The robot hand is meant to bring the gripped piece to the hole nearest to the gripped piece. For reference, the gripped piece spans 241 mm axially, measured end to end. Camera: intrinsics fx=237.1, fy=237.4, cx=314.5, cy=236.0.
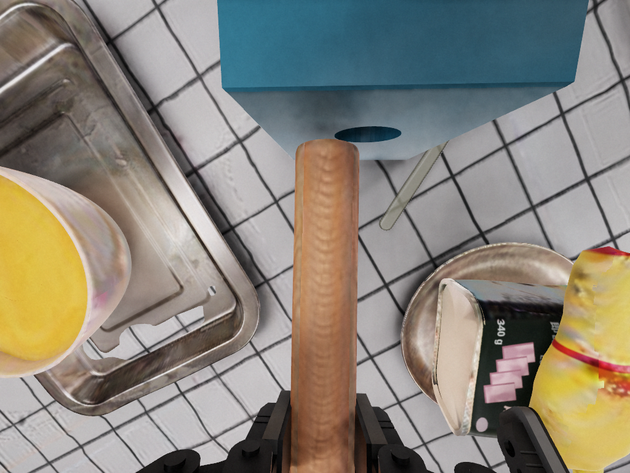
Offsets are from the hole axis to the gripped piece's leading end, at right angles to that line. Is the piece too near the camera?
Yes

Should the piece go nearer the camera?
No

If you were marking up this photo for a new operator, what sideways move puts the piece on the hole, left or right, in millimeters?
Right, 16 mm

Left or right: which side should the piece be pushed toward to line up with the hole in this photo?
right

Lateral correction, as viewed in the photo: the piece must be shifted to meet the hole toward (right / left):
Right

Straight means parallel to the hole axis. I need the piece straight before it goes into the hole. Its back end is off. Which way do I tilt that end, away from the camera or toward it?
Away from the camera.

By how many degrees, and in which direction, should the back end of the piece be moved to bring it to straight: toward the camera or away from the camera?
9°, away from the camera
